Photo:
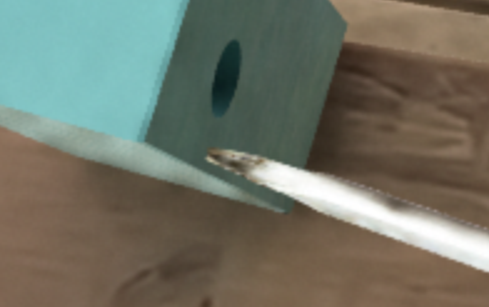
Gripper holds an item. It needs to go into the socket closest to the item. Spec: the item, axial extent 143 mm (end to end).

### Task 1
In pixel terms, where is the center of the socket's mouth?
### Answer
[226, 79]
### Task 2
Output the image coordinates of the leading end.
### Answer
[207, 152]
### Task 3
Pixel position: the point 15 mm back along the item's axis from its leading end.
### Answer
[326, 195]
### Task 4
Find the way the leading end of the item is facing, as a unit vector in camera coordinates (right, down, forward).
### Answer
[-0.93, -0.31, 0.18]
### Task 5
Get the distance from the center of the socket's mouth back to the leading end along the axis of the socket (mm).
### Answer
0.8
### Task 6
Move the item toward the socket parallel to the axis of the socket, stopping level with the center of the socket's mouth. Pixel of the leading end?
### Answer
[200, 150]
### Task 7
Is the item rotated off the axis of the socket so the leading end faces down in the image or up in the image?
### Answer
up
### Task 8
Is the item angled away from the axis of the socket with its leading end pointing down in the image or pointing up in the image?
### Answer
up
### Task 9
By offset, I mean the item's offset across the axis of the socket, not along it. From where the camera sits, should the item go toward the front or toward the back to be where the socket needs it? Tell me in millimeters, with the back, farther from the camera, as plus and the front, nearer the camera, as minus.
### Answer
+2.2 mm
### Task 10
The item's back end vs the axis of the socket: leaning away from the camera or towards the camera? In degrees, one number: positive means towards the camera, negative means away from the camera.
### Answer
4
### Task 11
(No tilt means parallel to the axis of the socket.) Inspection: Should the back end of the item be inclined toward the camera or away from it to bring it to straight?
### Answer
The back end should be inclined 4° away from the camera.
